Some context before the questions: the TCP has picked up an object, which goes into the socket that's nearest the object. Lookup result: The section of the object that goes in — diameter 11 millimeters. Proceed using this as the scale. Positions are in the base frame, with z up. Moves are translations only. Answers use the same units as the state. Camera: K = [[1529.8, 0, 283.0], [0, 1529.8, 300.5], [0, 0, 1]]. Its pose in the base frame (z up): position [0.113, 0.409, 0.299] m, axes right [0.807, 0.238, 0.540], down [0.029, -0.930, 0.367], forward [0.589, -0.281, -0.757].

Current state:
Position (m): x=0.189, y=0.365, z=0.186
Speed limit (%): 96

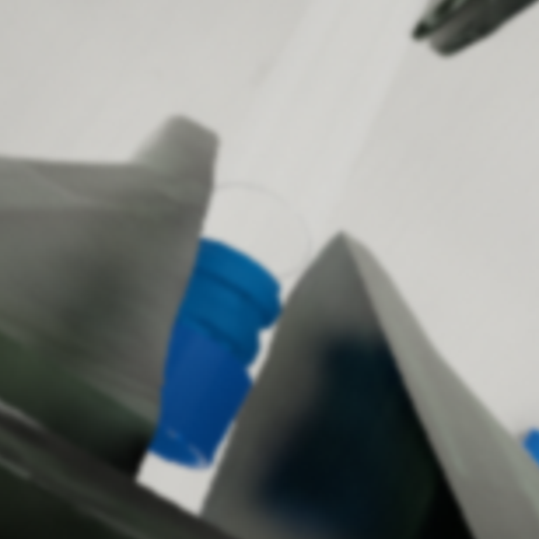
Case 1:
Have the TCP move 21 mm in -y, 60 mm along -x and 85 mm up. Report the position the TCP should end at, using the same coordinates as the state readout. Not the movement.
x=0.129, y=0.344, z=0.271

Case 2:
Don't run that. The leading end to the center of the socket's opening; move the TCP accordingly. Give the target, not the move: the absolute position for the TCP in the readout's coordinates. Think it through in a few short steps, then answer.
Now at x=0.189, y=0.365, z=0.186
Move by x=0.009, y=0.000, z=-0.011
x: 0.189 + 0.009 = 0.198
y: 0.365 + 0.000 = 0.365
z: 0.186 - 0.011 = 0.175
Answer: x=0.198, y=0.365, z=0.175
